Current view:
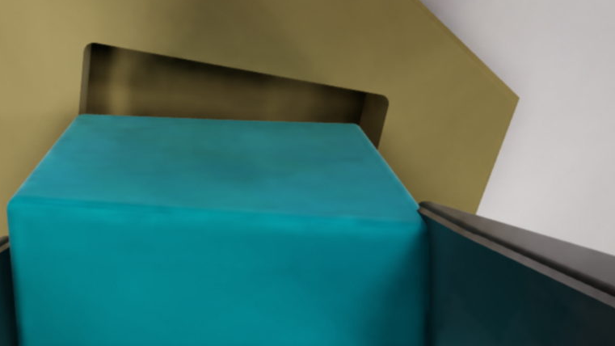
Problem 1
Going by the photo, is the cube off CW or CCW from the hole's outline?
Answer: It's off 8° CCW.
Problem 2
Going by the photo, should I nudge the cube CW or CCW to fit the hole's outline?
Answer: Nudge it 8° CW.
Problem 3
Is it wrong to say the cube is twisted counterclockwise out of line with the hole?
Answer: No
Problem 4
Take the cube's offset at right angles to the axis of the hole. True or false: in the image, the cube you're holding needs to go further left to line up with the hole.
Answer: False
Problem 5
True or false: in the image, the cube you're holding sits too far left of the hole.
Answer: True
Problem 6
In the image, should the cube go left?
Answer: No
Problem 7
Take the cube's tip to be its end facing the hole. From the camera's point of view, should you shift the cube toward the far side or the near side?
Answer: The near side
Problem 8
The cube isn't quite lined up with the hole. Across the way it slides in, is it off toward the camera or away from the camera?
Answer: away
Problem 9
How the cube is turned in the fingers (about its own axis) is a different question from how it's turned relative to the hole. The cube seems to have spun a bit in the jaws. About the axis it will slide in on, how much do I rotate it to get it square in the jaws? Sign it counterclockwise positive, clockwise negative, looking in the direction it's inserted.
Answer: 8°
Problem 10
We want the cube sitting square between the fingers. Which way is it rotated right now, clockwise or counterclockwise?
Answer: Right now it's rotated clockwise, by 8°.
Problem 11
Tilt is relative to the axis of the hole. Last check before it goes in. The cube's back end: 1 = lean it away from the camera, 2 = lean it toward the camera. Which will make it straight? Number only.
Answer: 1
